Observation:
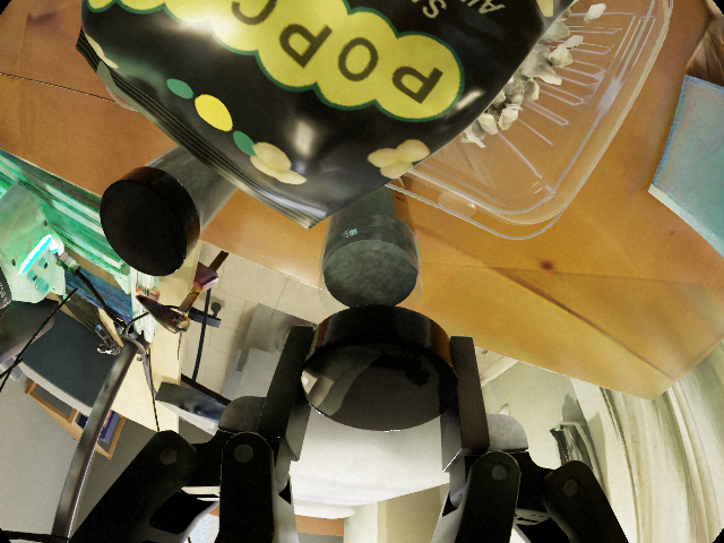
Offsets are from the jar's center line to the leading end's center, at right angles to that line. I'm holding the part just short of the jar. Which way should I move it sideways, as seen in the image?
Left.
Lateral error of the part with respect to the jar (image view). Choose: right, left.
Right
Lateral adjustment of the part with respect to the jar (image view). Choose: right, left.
Left
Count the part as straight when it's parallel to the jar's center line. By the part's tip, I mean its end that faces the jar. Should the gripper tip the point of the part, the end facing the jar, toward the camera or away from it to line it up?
Toward the camera
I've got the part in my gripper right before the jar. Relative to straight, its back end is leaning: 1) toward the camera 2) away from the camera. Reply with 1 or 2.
1
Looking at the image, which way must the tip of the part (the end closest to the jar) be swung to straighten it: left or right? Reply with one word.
left
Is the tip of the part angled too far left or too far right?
Too far right
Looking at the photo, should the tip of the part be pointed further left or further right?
It should be pointed further left.
